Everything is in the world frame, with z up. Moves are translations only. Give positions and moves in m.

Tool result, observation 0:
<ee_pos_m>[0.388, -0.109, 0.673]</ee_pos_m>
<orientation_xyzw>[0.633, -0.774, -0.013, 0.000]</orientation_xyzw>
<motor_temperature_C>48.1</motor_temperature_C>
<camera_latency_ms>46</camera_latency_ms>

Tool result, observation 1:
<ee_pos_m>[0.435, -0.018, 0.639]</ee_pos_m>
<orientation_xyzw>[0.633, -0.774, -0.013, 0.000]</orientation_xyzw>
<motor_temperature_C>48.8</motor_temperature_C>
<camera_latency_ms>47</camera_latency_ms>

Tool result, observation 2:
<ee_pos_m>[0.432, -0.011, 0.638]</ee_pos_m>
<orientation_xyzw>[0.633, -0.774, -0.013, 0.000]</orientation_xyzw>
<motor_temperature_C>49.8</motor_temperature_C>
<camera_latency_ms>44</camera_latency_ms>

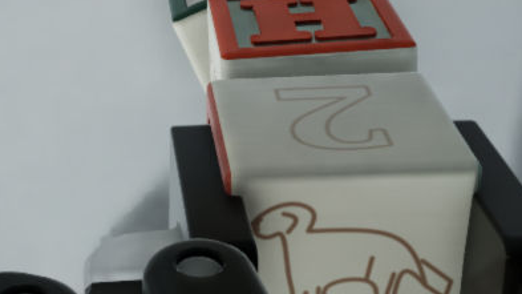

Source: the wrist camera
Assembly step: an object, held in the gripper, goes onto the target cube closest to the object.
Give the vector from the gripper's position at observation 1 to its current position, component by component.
[-0.003, 0.007, -0.001]

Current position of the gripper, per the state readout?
[0.432, -0.011, 0.638]

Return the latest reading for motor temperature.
49.8 C
